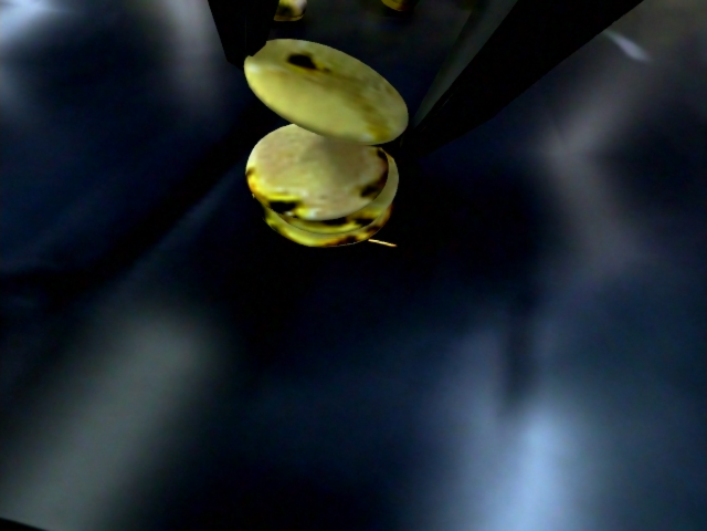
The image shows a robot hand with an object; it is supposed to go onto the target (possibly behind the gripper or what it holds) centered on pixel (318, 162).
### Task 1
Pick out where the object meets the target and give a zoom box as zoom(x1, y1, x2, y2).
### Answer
zoom(200, 0, 470, 270)
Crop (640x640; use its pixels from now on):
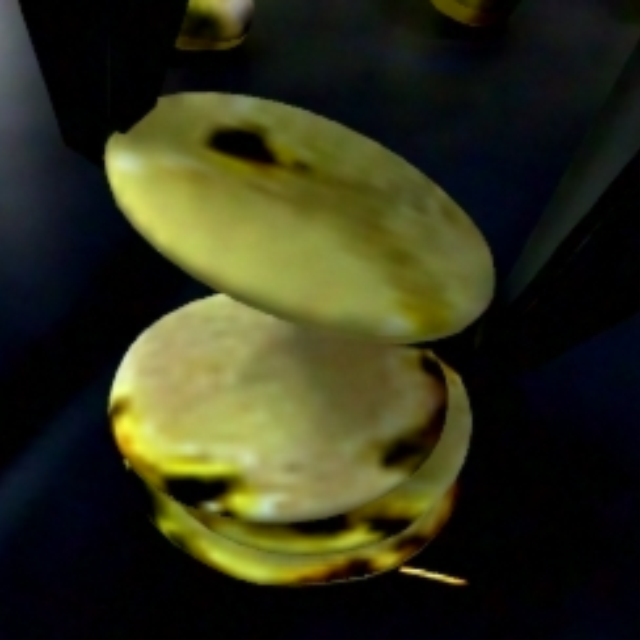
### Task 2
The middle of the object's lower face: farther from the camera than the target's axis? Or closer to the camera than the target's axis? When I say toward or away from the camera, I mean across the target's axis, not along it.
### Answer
farther
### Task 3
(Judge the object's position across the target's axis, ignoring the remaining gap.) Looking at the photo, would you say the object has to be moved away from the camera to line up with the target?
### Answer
No
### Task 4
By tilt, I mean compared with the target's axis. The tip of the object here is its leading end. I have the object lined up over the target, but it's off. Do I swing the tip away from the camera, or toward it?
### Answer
Away from the camera.
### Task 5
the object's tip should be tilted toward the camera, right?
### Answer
no
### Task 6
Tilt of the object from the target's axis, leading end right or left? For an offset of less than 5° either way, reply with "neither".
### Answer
left
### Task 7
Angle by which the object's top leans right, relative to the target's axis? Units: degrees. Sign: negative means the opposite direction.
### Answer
16.5
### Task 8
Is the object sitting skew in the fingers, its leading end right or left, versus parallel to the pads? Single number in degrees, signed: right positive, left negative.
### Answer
5.9
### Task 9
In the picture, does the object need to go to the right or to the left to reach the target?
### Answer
It needs to go to the left.
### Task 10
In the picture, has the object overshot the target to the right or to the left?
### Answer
It has overshot to the right.
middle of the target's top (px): x=282, y=384
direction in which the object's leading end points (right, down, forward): [-0.33, 0.58, 0.74]
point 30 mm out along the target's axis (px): x=268, y=41
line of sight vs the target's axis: 48.6°
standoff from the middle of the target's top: 15.7 mm
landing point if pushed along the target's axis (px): x=308, y=378
